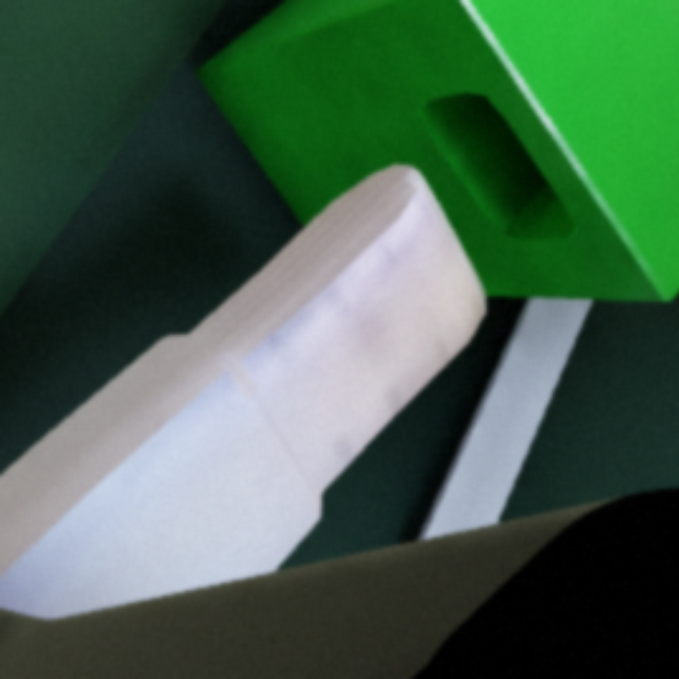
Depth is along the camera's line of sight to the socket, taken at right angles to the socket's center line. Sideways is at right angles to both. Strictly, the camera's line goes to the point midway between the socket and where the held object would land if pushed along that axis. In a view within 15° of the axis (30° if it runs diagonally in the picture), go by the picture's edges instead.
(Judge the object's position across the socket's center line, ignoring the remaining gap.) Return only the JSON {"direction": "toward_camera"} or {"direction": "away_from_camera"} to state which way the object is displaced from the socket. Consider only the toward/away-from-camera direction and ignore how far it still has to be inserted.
{"direction": "toward_camera"}

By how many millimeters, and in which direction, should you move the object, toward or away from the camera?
2.2 mm away from the camera

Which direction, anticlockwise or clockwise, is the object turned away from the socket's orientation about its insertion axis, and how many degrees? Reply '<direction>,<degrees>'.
clockwise,10

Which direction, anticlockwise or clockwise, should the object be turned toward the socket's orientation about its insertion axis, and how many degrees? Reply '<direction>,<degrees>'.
anticlockwise,10

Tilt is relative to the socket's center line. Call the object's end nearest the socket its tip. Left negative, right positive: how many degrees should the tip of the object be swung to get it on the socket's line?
-2°
